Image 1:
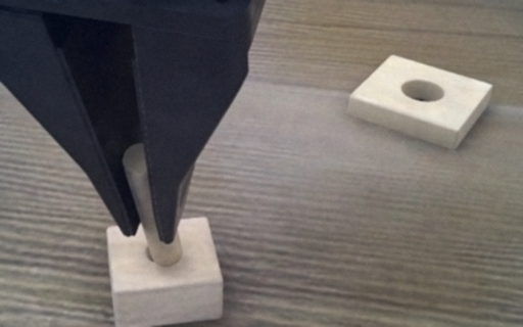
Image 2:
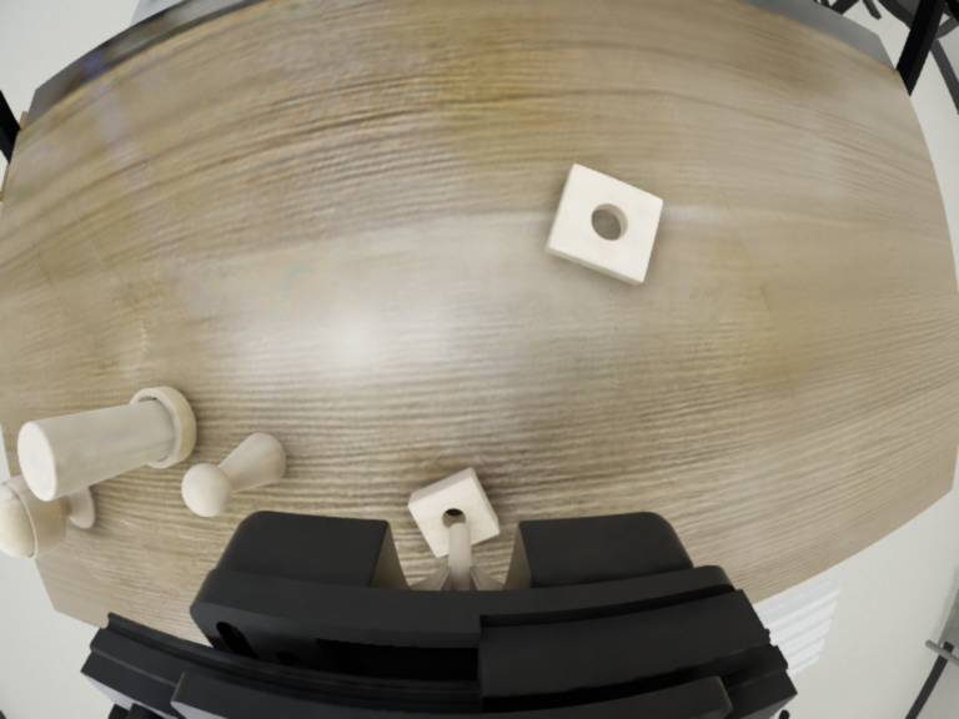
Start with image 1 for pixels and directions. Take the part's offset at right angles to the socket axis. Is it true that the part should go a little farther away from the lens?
Yes
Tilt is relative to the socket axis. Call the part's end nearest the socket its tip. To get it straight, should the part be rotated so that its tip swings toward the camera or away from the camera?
Toward the camera
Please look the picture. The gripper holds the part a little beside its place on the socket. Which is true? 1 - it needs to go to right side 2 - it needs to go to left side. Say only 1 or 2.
2
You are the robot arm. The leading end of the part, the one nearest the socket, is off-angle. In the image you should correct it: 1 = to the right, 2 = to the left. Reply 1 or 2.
2
